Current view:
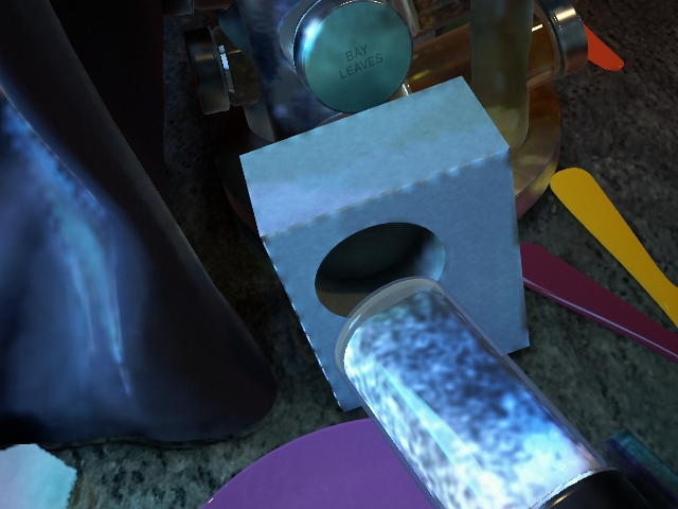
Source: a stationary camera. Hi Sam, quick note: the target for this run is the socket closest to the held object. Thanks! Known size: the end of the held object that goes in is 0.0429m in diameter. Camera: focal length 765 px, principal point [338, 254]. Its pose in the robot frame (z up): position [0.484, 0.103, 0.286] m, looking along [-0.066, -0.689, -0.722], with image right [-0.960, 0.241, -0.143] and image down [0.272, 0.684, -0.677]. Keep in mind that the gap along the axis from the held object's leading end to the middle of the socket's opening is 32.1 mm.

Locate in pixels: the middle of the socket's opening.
[380, 273]
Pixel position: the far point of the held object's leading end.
[400, 358]
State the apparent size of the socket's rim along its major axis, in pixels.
135 px
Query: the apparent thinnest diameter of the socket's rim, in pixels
89 px
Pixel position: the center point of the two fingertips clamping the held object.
[525, 501]
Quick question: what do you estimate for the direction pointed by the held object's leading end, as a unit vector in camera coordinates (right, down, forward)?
[-0.49, -0.59, 0.64]
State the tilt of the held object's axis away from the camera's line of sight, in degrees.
57°
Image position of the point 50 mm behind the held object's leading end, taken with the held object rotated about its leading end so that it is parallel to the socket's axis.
[440, 462]
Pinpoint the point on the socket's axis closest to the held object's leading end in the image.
[408, 342]
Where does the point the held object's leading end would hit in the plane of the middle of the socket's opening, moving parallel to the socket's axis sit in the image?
[361, 255]
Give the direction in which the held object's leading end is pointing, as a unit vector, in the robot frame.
[0.26, -0.96, 0.01]
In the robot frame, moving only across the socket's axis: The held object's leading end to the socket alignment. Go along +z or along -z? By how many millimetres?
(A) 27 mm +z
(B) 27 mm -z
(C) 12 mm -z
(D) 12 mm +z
C
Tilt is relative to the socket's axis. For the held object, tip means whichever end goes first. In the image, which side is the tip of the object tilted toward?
Left
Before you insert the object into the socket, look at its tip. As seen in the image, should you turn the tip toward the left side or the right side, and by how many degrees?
The right side, 15 degrees
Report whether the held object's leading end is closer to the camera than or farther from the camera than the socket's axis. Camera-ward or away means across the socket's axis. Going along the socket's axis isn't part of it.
Closer
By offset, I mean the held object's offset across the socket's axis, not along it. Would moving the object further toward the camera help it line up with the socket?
No
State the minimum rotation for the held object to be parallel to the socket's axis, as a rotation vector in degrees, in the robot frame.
[1, 0, -15]
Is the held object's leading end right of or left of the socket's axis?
Left
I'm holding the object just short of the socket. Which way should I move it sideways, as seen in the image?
Right.
